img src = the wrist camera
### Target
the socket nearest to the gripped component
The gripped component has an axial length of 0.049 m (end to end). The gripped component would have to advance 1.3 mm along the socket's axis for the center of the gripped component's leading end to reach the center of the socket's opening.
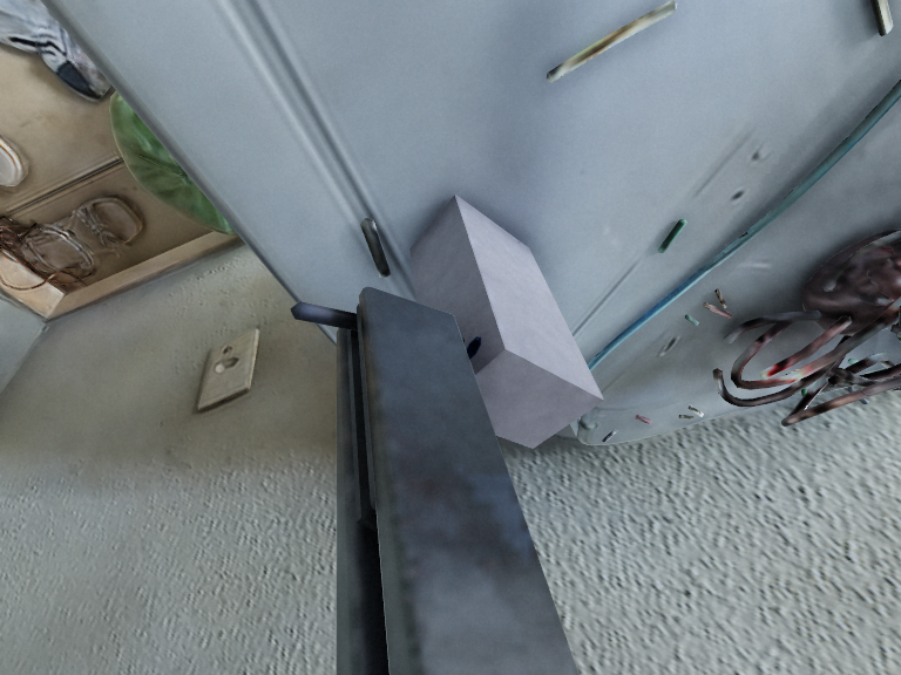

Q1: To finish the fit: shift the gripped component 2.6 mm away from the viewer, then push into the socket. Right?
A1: No. That move goes the wrong way. Swing the gripped component's rear end 12 degrees toward the top of the picture and 4 degrees away from the viewer, pivoting on its leading end. Move the gripped component 2.6 mm toward the viewer. Then push it straight in.
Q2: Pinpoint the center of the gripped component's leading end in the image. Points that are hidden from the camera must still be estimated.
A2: [464, 344]
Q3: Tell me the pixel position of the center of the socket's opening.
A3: [473, 348]
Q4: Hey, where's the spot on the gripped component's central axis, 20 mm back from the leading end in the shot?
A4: [403, 332]
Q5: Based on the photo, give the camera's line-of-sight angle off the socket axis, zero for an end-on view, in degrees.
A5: 55
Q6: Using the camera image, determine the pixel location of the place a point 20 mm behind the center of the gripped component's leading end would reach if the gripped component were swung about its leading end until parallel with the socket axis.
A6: [406, 316]
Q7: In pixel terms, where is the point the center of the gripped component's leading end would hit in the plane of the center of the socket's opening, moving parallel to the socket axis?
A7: [467, 346]
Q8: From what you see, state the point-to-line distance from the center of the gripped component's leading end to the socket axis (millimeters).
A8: 2.6
